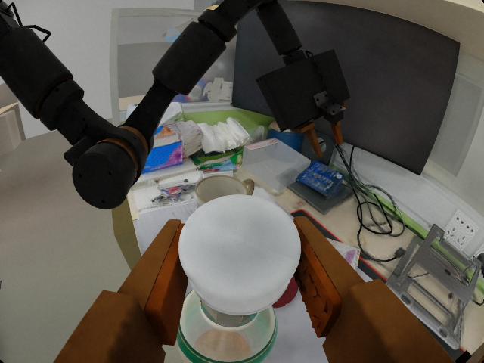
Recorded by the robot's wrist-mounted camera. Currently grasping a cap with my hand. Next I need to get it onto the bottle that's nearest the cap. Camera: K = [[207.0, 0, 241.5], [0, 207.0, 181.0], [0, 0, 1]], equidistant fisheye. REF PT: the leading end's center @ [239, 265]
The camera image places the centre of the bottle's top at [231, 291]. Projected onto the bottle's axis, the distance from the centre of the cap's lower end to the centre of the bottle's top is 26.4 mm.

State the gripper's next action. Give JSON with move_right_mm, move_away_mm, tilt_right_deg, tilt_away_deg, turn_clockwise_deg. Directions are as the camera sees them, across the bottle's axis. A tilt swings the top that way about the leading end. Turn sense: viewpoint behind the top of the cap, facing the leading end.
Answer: {"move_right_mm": -1.0, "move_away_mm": 4.3, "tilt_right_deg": 4, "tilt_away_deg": 12, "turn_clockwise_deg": 0}
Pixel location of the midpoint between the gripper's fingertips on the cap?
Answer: [238, 238]
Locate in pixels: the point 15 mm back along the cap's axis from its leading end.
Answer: [239, 240]
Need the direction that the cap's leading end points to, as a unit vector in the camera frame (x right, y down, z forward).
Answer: [-0.02, 0.72, 0.69]
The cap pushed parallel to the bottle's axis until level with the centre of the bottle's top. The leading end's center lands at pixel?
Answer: [232, 300]
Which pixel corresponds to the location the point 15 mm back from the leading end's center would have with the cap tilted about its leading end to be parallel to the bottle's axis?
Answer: [245, 231]
